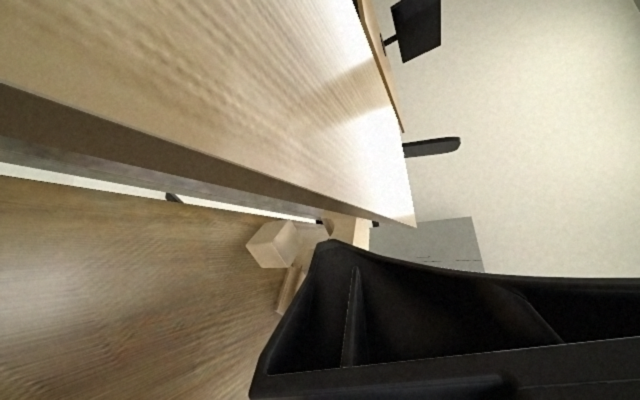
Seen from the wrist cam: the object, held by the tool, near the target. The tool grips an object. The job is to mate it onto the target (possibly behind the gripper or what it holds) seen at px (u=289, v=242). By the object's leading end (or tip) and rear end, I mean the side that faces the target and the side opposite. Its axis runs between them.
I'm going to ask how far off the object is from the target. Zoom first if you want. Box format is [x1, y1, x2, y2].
[240, 180, 390, 330]
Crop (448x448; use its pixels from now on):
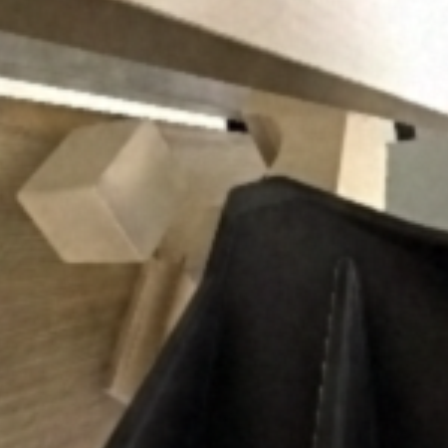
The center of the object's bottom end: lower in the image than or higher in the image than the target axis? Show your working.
Leading end at (247, 204), target at (148, 187)
Gap along the axis ≈ 32.7 mm
Pushed straight on, it lands at (141, 211)
Its miss has a component of 23.7 px toward the bottom of the picture
Scale that way ≈ 3.79 px/mm
Offset = 23.7 / 3.79 = 6.3 mm
=> Lower
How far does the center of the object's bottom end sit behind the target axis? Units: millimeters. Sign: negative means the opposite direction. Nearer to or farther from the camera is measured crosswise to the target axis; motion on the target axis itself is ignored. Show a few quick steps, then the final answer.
Leading end at (247, 204), target at (148, 187)
Gap along the axis ≈ 32.7 mm
Pushed straight on, it lands at (141, 211)
Its miss has a component of 7.3 px toward the viewer
Scale that way ≈ 2.4 px/mm
Offset = 7.3 / 2.4 = 3.0 mm
=> -3.0
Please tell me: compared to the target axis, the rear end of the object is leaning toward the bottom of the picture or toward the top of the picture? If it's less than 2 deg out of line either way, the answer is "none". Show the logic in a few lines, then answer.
Leading end at (247, 204)
20 mm back along its center line: (326, 193)
If it were straight, that would be at (324, 198)
The difference has a component of 5.3 px toward the top of the picture
At about 4.56 px/mm, that's 5.3 / 4.56 = 1.2 mm
Its rear end leans asin(1.2 / 20) = 3° that way, so its leading end points toward the bottom of the picture
=> Up
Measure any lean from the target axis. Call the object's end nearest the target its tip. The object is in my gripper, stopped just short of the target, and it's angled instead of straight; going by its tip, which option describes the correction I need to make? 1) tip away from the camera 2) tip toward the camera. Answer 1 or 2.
1
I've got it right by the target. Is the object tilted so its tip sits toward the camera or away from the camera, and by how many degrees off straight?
Tip toward the camera, 5°
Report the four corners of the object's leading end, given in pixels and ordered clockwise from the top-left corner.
(252, 84), (289, 163), (241, 361), (182, 267)
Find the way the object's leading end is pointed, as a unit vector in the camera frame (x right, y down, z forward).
[-0.89, 0.22, 0.39]
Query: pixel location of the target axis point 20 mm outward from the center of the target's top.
(208, 181)
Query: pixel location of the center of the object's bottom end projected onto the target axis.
(251, 177)
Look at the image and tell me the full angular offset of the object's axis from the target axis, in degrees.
6
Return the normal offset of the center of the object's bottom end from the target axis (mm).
7.0
